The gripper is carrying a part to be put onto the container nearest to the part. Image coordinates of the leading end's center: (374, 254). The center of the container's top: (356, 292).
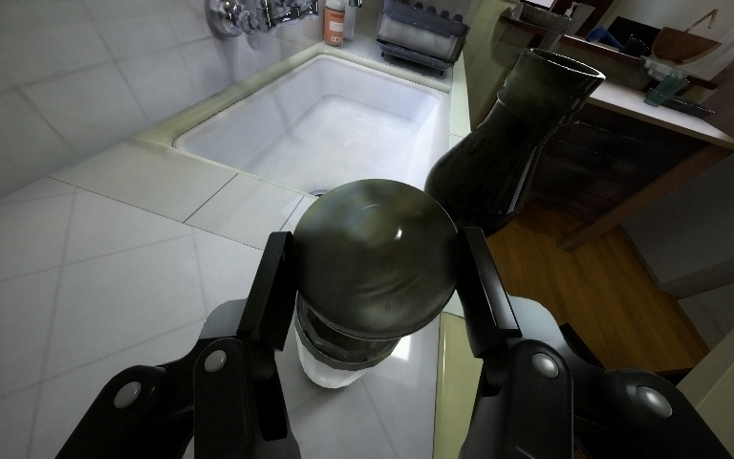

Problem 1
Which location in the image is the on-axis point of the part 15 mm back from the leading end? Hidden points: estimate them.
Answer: (374, 237)
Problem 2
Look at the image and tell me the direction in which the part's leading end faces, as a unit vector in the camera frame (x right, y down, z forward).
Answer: [0.05, 0.54, 0.84]
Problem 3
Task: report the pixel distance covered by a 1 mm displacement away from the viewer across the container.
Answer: 1.7
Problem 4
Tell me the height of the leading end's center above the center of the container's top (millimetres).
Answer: 35 mm
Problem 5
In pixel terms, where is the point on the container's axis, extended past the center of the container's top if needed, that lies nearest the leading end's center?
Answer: (369, 259)
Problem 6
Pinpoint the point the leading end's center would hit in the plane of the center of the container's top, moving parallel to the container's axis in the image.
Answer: (361, 288)
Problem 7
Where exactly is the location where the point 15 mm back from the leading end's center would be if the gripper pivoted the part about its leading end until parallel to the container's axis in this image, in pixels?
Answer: (383, 234)
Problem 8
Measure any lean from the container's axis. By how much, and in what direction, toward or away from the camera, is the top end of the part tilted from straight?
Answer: 11° toward the camera
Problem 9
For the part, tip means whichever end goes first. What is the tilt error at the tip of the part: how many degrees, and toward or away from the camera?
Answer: 11° away from the camera
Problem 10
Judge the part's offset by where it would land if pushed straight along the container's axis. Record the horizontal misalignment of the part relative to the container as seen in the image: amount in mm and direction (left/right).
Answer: 1 mm right
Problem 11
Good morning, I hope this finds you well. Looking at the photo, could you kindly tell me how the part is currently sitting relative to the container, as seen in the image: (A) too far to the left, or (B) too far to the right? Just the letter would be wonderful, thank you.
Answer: B
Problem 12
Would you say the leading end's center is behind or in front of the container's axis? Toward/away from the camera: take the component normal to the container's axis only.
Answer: Behind
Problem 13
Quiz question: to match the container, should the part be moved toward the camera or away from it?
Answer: Toward it
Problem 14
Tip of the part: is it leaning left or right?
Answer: Right.
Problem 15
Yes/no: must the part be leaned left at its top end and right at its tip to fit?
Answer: no
